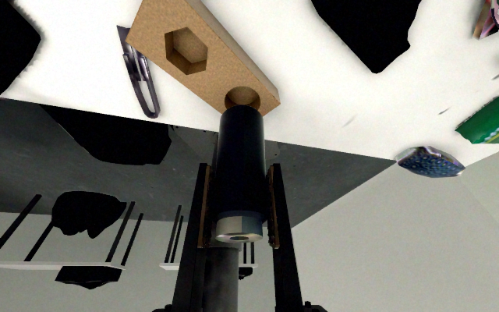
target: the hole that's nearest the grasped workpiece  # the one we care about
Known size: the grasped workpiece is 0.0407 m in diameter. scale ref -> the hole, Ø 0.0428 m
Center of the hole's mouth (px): [242, 103]
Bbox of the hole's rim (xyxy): [224, 86, 260, 117]
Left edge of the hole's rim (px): [224, 102]
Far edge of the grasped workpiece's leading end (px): [241, 136]
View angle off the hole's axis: 35 degrees
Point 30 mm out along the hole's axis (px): [242, 119]
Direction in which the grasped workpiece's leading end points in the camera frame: [-0.02, -0.80, 0.60]
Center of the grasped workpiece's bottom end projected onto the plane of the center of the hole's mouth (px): [242, 92]
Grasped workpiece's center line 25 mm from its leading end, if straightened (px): [241, 141]
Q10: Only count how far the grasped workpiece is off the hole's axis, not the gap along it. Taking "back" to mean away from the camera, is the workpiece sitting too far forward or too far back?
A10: too far forward
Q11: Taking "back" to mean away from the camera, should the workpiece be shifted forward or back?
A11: back
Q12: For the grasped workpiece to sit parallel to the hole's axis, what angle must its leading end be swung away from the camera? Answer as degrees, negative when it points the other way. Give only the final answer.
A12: 1
